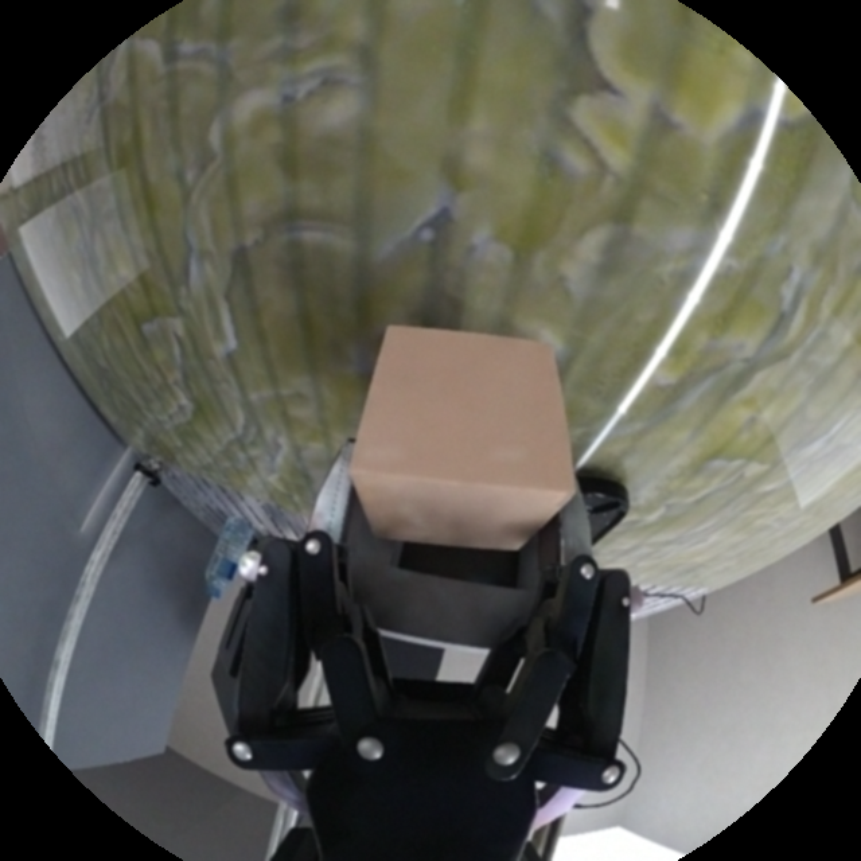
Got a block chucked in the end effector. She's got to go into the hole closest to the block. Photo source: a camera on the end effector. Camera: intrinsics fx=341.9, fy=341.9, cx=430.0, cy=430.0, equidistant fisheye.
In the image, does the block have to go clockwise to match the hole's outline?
Yes.
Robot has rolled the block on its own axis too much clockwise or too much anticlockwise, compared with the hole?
anticlockwise
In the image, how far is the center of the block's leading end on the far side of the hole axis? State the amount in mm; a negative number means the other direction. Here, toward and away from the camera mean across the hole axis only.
10.5
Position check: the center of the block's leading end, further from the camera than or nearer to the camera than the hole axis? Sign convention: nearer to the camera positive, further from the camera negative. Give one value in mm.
-10.5
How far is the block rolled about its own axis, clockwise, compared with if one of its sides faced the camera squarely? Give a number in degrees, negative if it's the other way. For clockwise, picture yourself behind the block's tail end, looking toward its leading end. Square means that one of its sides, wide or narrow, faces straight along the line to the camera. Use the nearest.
-6.9
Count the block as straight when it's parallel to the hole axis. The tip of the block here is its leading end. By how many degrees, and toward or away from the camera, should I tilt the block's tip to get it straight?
4.6 degrees, toward the camera.
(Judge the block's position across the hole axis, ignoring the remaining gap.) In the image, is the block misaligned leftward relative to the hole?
Yes
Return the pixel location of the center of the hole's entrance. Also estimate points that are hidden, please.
(475, 514)
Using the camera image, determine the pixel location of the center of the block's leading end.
(451, 481)
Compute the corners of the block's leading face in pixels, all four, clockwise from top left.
(394, 420), (515, 433), (518, 551), (373, 537)
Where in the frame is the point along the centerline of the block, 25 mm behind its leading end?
(457, 453)
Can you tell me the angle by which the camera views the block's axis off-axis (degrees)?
26.0
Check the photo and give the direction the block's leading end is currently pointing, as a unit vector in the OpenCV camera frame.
[-0.04, 0.56, 0.83]
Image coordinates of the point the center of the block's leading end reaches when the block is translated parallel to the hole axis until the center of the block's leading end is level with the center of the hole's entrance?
(450, 486)
